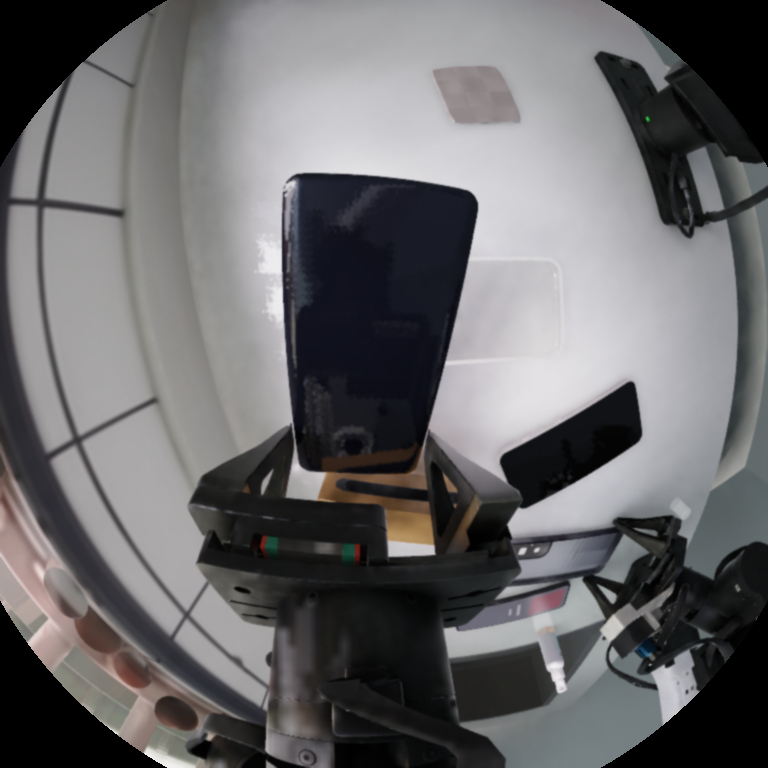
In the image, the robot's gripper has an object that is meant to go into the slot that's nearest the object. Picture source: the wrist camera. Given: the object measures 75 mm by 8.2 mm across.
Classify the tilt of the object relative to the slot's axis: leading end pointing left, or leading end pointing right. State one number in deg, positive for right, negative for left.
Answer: -1
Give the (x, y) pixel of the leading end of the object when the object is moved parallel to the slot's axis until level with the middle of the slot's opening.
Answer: [357, 476]
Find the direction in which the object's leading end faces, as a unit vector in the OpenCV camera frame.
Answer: [-0.10, 0.80, 0.59]
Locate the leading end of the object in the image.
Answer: [357, 471]
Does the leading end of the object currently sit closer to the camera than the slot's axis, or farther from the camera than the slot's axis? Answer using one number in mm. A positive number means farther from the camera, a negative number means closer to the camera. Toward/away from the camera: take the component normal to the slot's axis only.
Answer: 9.4
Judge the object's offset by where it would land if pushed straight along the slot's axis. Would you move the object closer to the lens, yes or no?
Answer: Yes
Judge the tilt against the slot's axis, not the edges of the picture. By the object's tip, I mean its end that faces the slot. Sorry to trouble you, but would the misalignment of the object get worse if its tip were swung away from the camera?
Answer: Yes
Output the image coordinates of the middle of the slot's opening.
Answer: [403, 493]
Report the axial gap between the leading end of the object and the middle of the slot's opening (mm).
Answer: 5.1 mm
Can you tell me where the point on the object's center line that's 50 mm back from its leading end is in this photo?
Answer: [361, 414]
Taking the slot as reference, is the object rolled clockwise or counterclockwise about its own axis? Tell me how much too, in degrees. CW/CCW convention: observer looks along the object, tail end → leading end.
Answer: Counterclockwise, 10°
